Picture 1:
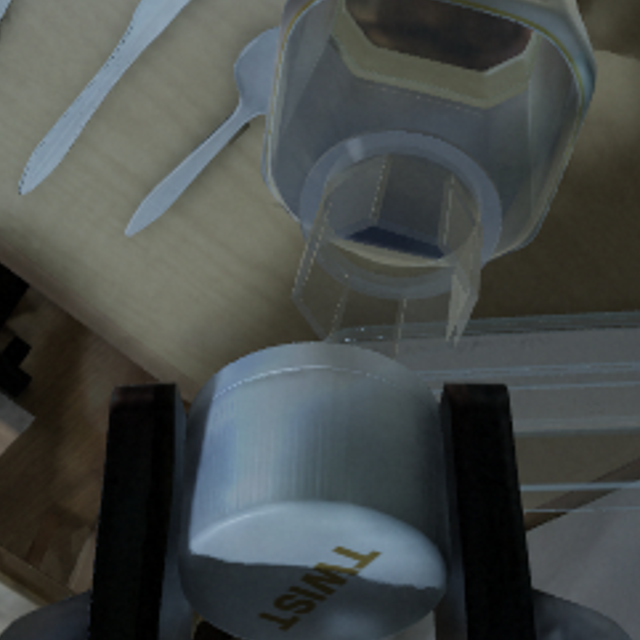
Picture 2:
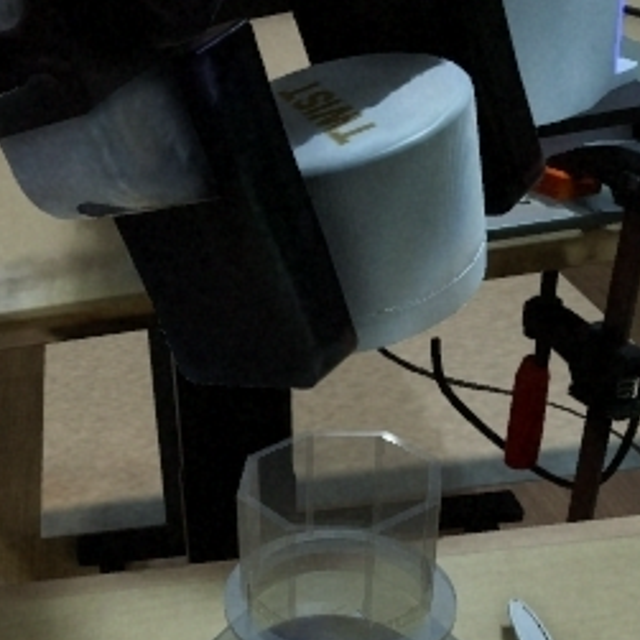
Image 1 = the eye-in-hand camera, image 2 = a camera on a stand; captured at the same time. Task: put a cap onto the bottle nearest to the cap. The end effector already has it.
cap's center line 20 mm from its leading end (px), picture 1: [311, 577]
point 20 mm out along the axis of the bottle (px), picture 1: [361, 397]
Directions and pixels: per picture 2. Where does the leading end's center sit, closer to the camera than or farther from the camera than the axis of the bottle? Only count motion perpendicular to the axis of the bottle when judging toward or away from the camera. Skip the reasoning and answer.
farther
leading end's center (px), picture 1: [313, 439]
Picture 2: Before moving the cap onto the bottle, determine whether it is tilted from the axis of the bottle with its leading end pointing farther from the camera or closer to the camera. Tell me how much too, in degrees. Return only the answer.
farther, 8°
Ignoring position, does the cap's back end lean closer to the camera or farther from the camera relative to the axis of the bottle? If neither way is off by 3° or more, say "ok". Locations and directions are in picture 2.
closer
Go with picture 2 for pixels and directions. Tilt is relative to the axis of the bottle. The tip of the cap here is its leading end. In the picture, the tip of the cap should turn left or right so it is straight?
left
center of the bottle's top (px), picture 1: [382, 297]
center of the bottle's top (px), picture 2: [337, 477]
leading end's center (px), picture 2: [344, 280]
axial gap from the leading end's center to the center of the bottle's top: 25 mm
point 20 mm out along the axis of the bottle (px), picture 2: [340, 339]
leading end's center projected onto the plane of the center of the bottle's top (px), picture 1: [345, 311]
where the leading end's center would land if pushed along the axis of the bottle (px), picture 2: [340, 453]
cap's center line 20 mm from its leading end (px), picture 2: [327, 123]
